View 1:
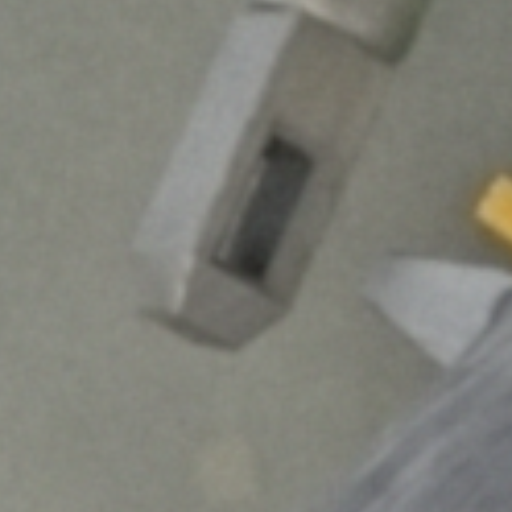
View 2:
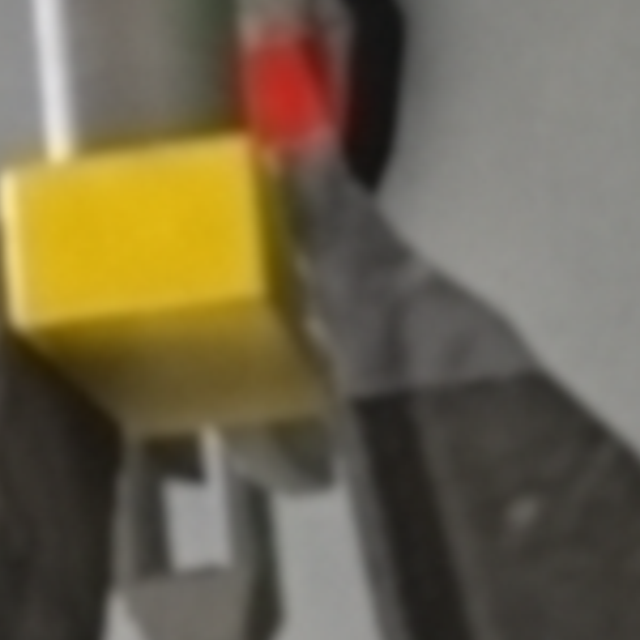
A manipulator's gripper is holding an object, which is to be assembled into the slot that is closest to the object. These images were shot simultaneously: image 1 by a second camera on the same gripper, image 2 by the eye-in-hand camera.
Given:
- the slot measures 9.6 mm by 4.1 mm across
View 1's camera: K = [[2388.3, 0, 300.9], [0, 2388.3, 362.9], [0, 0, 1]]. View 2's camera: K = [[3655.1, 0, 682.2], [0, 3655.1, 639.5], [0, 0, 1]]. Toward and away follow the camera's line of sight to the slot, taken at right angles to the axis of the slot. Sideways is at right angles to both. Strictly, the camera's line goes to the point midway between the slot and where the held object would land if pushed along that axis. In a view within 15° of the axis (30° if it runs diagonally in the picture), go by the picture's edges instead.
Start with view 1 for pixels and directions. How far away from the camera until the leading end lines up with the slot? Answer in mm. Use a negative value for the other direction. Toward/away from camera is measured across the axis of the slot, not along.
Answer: -7.5
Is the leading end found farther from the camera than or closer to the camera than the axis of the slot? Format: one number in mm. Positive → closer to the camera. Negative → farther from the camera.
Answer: -7.5
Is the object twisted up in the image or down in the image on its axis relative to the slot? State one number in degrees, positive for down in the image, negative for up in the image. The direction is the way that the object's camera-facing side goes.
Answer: -2
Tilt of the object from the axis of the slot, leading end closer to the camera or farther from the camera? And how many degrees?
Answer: 4° farther
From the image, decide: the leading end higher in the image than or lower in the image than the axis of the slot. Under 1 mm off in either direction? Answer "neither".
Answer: Lower
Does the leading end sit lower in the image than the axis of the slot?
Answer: Yes
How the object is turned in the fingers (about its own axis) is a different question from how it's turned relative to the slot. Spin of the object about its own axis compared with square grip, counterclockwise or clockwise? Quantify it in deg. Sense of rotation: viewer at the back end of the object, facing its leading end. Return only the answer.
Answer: 3° clockwise
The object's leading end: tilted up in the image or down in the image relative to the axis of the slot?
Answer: Up
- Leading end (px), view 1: (387,283)
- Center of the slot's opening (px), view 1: (274,207)
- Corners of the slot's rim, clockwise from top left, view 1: (278,126), (328,157), (270,288), (219,258)
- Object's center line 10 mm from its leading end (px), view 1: (459,316)
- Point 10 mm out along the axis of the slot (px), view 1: (353,209)
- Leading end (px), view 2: (309,464)
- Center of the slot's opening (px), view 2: (174,491)
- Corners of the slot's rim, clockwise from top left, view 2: (130,423), (204,410), (219,561), (144,574)
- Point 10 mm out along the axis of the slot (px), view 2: (134,422)
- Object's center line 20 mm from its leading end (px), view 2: (246,380)
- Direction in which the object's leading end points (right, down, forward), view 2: [0.07, 0.18, 0.98]
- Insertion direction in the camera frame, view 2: [0.10, 0.36, 0.93]
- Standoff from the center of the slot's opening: 3.2 mm
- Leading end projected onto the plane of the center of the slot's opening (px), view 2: (320,486)
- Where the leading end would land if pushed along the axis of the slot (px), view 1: (362,281)
